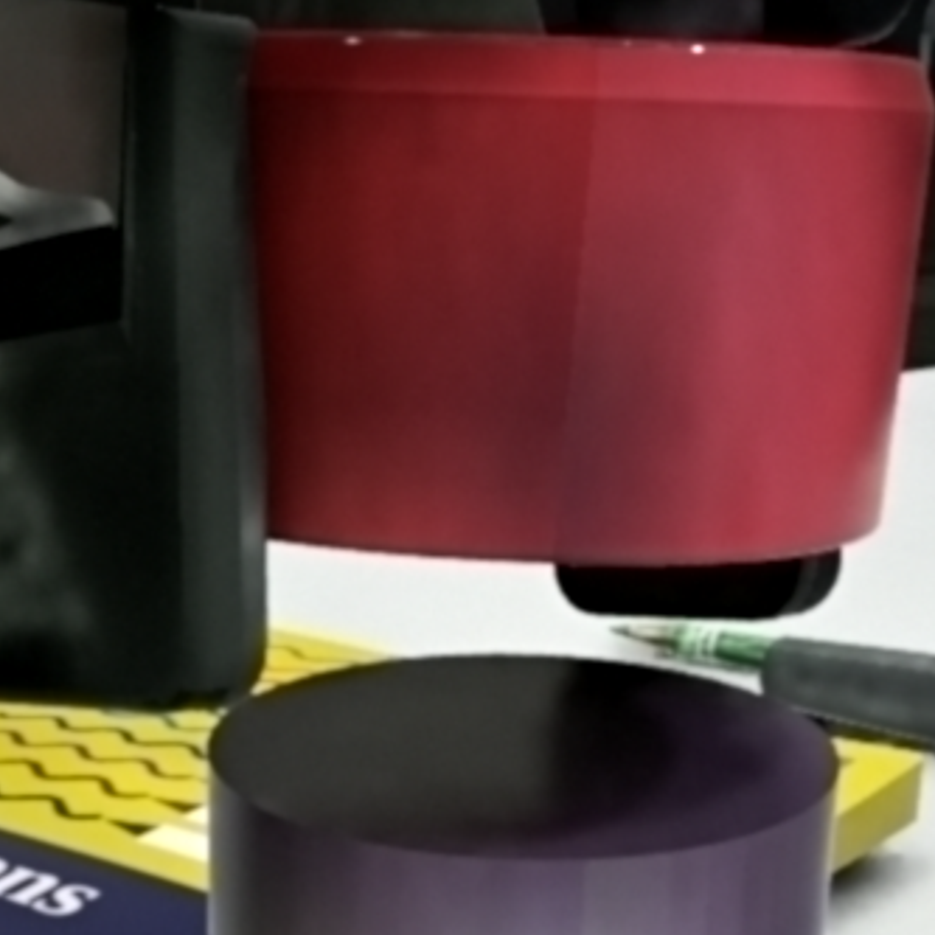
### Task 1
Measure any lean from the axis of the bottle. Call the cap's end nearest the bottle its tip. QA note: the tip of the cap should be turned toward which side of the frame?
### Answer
Right
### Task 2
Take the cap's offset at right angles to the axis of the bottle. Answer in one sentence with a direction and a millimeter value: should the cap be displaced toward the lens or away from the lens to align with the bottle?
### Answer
It should be displaced 1.0 mm away from the lens.
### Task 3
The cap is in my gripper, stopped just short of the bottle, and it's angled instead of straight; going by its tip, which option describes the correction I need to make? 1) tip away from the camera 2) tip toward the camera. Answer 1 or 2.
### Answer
1
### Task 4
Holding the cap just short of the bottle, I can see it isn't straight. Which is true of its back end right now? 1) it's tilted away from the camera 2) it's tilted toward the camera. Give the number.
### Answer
1
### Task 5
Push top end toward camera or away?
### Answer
toward
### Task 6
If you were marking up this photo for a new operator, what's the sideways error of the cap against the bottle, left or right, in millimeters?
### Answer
Left, 3.7 mm
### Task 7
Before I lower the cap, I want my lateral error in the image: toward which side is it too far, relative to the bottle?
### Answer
The left.
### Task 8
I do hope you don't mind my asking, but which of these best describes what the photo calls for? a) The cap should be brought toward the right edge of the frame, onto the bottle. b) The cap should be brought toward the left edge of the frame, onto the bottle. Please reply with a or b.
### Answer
a
